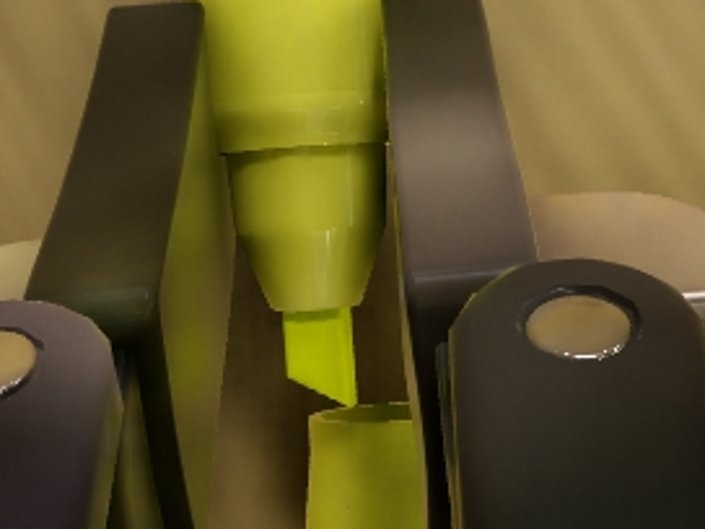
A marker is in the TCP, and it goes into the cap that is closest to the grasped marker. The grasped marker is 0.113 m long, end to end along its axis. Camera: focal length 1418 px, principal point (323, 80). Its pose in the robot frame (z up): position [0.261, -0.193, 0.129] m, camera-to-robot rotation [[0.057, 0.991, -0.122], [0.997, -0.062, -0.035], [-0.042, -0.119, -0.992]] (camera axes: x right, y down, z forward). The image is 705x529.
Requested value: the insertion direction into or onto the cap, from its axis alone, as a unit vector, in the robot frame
[1.00, 0.00, 0.00]

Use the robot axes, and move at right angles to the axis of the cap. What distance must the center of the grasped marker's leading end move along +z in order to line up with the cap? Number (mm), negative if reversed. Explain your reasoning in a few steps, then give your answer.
Move right ≈ 4.9 mm, along [0.00, 1.00, -0.02]
Move to the far side ≈ 9.6 mm, along [0.00, -0.02, -1.00]
z: 4.9 × -0.02 + 9.6 × -1.0 = -9.7 mm
=> -9.7

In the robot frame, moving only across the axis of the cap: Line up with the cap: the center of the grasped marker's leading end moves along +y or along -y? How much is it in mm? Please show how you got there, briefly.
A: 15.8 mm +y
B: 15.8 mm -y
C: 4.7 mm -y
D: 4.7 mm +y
Move right ≈ 4.9 mm, along [0.00, 1.00, -0.02]
Move to the far side ≈ 9.6 mm, along [0.00, -0.02, -1.00]
y: 4.9 × 1.0 + 9.6 × -0.02 = 4.7 mm
=> D

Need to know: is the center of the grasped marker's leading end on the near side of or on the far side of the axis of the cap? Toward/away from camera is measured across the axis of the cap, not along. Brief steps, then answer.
Leading end at (335, 406), cap at (398, 411)
Gap along the axis ≈ 1.7 mm
Pushed straight in, it lands at (336, 429)
Its miss has a component of 13.8 px to the near side
Scale that way ≈ 1.44 px/mm
Offset = 13.8 / 1.44 = 9.6 mm
=> near side

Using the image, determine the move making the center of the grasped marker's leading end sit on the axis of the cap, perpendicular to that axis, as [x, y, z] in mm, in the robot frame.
[0.0, 4.8, -9.7]

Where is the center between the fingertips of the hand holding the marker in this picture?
(302, 115)

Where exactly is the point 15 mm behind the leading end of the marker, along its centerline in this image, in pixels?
(322, 207)

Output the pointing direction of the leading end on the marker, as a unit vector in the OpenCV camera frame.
[0.07, 0.99, -0.08]

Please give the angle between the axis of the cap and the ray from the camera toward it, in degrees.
84°

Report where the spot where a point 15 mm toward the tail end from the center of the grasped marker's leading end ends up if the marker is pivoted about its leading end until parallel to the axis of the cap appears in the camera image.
(324, 207)

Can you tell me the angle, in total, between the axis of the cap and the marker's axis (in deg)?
3°
